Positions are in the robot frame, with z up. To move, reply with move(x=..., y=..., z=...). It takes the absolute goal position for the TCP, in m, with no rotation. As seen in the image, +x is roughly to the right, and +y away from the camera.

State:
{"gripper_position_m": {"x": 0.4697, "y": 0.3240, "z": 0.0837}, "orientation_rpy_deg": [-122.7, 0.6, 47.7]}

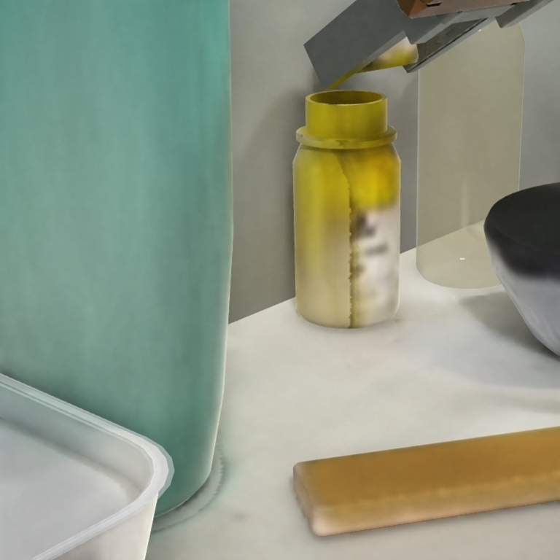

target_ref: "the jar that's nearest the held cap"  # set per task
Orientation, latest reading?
[-122.7, 0.6, 47.7]

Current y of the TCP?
0.3240 m

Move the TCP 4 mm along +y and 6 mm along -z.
move(x=0.4697, y=0.3280, z=0.0777)
